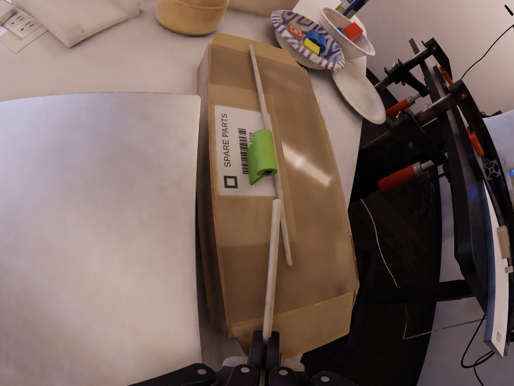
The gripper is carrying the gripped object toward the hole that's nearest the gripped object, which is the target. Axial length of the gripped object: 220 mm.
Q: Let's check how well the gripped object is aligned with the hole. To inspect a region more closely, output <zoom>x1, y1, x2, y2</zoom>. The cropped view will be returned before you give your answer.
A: <zoom>230, 150, 350, 270</zoom>
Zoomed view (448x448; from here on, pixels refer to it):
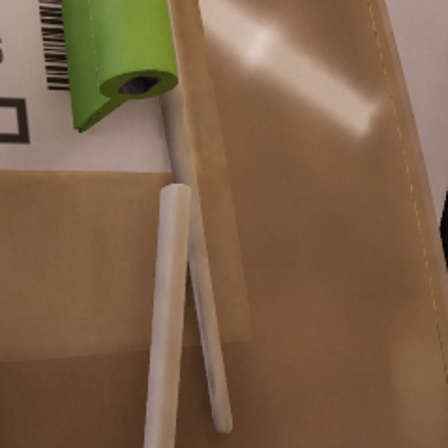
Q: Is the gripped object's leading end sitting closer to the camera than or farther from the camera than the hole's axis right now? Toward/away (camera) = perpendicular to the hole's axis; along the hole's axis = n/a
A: closer
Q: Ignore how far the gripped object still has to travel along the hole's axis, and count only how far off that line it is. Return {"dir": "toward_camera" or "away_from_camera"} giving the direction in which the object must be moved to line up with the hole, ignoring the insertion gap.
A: {"dir": "away_from_camera"}
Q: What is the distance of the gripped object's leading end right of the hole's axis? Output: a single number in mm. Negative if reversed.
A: 3.9
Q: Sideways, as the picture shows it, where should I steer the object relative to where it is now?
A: Further left
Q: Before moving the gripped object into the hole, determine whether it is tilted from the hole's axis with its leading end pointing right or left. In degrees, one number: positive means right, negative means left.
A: 10
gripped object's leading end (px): (175, 187)
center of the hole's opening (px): (139, 85)
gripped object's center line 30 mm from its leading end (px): (164, 375)
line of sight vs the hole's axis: 69°
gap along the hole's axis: 19.1 mm
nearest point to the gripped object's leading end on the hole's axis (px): (152, 194)
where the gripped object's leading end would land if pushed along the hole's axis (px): (161, 76)
